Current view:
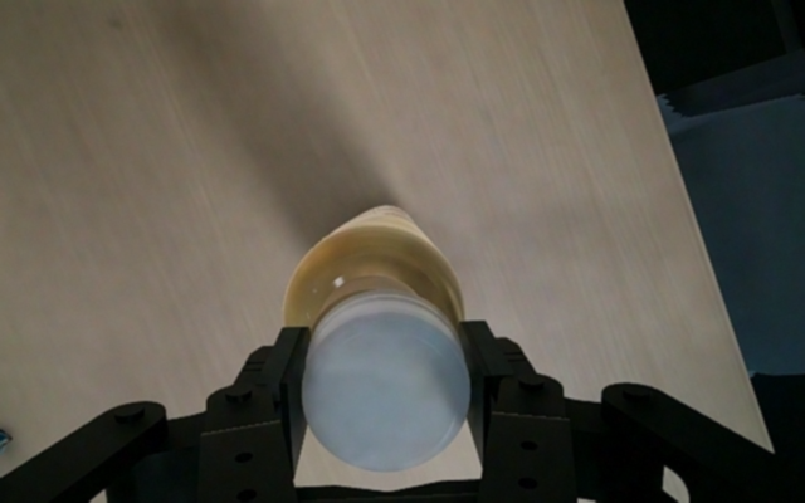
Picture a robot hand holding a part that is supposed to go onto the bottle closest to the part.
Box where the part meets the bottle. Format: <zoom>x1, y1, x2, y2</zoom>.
<zoom>250, 210, 520, 480</zoom>
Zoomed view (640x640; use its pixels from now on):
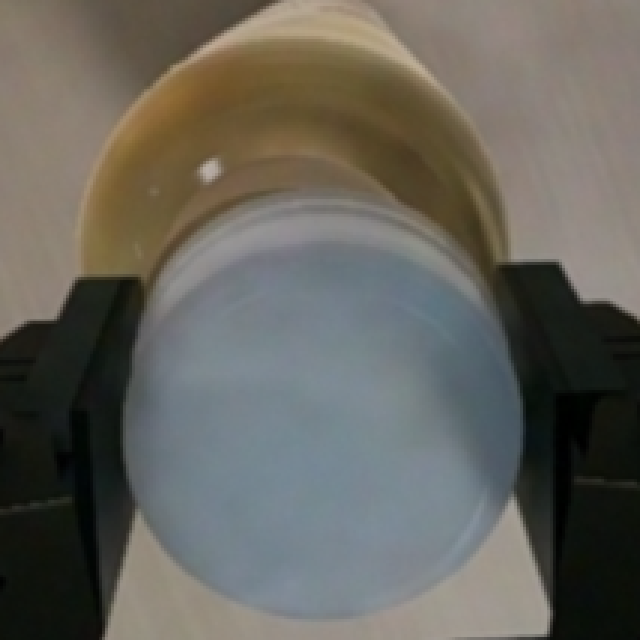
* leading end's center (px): (321,365)
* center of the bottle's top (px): (289,340)
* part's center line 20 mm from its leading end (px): (324,444)
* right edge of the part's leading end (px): (505,369)
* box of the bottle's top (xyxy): [134, 188, 443, 488]
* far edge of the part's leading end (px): (314,535)
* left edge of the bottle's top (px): (132,335)
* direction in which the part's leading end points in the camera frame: [-0.05, -0.19, 0.98]
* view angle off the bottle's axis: 17°
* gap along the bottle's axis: 4.1 mm
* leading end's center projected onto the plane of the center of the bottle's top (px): (321,354)

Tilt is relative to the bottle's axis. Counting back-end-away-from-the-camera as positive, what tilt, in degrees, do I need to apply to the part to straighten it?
-5 degrees

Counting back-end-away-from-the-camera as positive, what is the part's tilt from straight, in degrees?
5 degrees

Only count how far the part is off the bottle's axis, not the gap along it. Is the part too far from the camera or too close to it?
Too far from the camera, by 1.6 mm.

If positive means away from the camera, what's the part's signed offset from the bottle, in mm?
+1.6 mm

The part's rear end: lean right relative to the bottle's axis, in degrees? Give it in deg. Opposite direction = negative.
1

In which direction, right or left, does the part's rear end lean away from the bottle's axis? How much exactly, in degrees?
right, 1°
